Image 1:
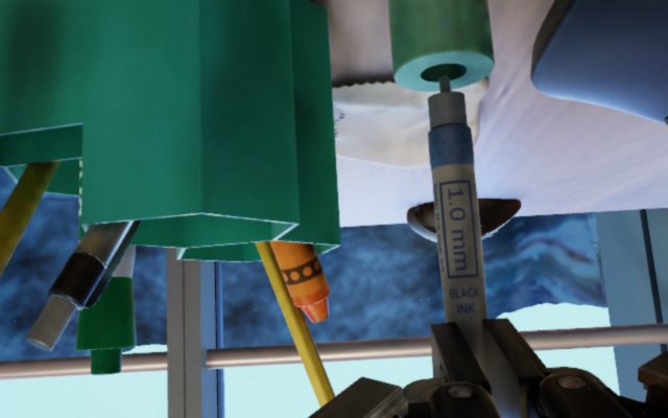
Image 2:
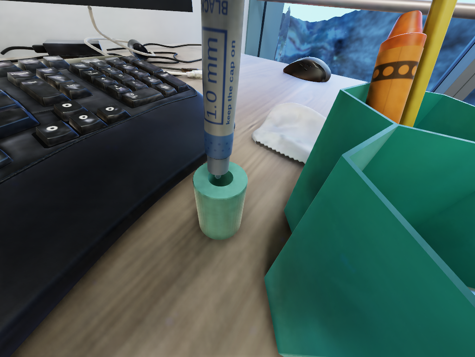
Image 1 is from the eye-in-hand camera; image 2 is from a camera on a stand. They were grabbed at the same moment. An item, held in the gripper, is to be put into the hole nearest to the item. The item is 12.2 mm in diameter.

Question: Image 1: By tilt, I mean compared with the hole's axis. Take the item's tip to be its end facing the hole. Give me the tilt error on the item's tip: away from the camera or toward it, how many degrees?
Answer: Toward the camera, 3°
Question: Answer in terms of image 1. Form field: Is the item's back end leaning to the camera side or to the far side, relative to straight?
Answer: The back end leans 3° to the far side.
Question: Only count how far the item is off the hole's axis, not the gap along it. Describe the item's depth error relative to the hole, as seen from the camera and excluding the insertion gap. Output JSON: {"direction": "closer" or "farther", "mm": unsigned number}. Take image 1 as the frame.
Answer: {"direction": "closer", "mm": 3.1}
